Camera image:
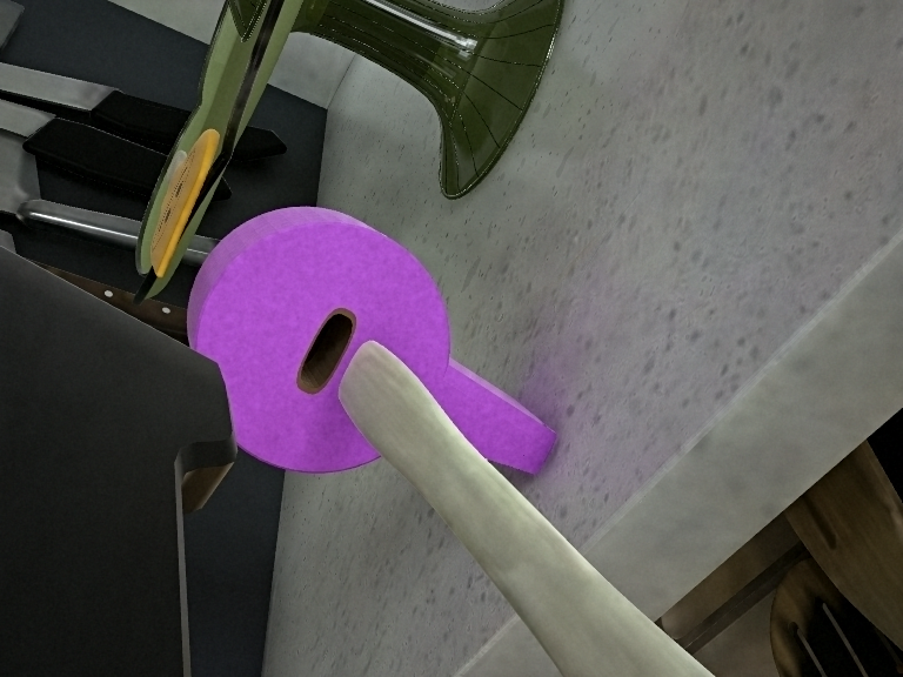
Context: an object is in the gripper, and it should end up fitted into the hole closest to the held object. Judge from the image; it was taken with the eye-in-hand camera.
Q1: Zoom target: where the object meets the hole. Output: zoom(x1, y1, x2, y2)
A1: zoom(270, 280, 490, 500)
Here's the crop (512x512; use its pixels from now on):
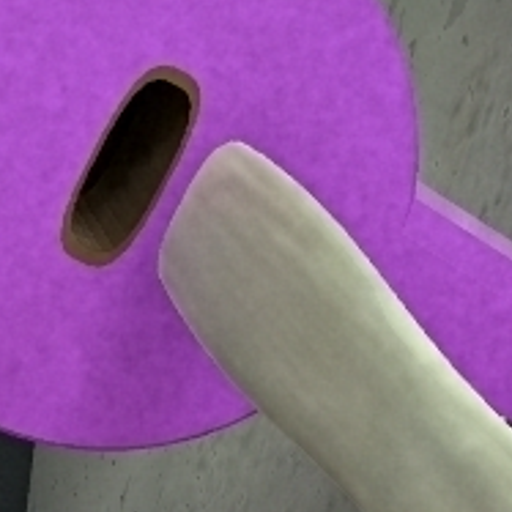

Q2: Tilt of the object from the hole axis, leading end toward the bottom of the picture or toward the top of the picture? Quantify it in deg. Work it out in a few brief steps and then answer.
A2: Leading end at [197, 203]
50 mm back along its center line: [325, 353]
If it were straight, that would be at [297, 328]
The difference has a component of 27.5 px toward the bottom of the picture
At about 9.94 px/mm, that's 27.5 / 9.94 = 2.8 mm
Its tail end leans asin(2.8 / 50) = 3° that way, so its leading end points toward the top of the picture
So: 3° up

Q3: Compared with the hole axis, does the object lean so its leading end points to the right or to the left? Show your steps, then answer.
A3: Leading end at [197, 203]
50 mm back along its center line: [325, 353]
If it were straight, that would be at [297, 328]
The difference has a component of 27.5 px to the right
At about 10.16 px/mm, that's 27.5 / 10.16 = 2.7 mm
Its tail end leans asin(2.7 / 50) = 3° that way, so its leading end points to the left
So: Left

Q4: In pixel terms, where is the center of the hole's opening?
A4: [130, 166]

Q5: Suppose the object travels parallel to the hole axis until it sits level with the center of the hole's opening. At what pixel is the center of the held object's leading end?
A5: [167, 165]

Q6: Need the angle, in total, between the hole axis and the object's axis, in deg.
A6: 4
